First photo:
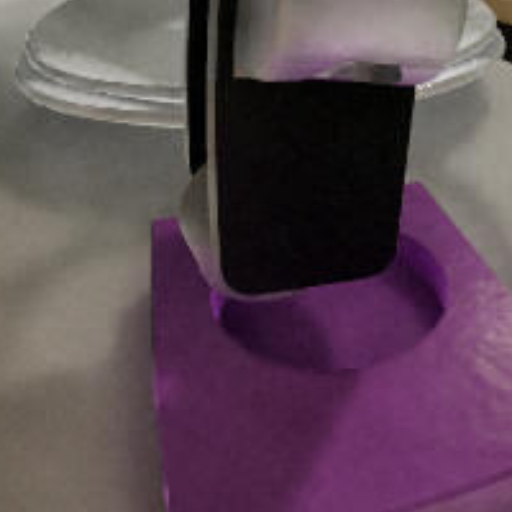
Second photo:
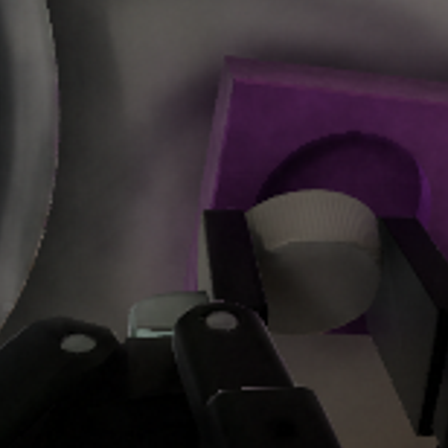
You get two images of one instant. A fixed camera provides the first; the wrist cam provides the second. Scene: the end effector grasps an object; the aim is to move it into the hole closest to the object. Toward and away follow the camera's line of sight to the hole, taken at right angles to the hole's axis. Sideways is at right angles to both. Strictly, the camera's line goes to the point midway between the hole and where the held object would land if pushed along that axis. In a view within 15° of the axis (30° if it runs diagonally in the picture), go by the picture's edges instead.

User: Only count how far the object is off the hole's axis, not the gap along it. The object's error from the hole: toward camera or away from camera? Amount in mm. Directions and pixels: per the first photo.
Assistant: Away from camera, 7 mm.

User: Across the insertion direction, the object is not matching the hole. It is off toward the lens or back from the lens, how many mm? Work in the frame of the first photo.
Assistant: Back from the lens, 7 mm.

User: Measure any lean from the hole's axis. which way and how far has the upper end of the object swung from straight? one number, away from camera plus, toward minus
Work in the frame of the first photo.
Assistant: -5°

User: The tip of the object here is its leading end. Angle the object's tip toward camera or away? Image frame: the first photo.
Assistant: toward

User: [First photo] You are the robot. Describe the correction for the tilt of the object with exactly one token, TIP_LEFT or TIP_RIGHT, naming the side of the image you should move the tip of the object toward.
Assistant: TIP_LEFT

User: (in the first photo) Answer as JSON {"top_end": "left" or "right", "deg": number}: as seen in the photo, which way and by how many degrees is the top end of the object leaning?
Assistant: {"top_end": "left", "deg": 17}

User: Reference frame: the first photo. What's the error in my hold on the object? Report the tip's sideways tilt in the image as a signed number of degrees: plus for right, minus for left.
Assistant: 17°

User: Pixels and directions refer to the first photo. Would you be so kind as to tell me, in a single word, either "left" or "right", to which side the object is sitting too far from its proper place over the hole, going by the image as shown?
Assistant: left

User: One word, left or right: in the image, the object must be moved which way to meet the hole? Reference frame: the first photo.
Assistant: right
